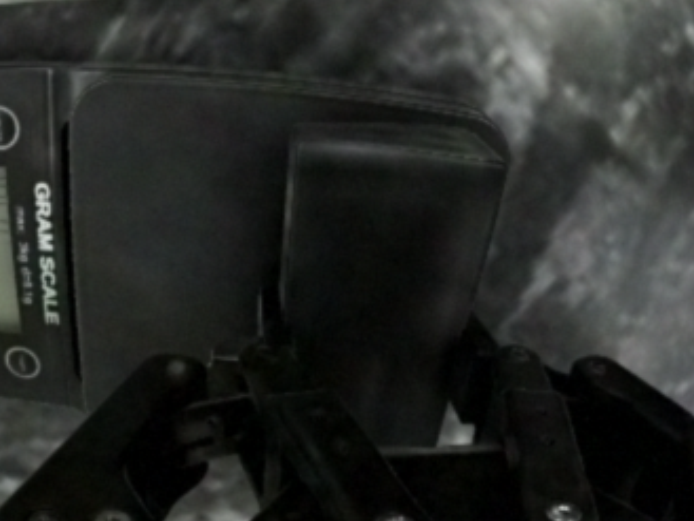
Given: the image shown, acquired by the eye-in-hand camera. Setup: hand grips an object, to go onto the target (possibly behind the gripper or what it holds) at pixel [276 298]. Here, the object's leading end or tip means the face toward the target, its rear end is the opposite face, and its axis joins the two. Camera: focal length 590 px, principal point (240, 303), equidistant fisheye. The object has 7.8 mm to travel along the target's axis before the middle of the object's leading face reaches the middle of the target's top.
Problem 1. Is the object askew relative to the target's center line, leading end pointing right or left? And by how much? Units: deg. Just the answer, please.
1° left
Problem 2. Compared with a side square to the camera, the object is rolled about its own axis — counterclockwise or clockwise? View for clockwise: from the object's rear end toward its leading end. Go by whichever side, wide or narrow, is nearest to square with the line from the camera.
Clockwise
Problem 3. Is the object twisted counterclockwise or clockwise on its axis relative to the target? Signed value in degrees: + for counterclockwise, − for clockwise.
2
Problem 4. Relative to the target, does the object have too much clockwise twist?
No.
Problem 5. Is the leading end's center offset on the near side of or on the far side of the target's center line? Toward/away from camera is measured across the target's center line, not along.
Far side
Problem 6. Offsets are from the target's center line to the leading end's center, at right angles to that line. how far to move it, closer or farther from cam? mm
closer, 8.3 mm
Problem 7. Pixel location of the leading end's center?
(355, 325)
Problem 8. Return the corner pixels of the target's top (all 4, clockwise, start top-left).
(66, 75), (521, 121), (424, 460), (86, 433)
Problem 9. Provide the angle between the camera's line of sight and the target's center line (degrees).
29
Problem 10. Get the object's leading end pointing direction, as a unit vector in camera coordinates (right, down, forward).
[0.02, -0.49, 0.87]
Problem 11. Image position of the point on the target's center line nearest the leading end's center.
(276, 311)
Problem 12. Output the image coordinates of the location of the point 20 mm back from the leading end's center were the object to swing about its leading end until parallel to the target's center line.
(364, 363)
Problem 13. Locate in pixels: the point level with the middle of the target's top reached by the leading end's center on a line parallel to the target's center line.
(352, 312)
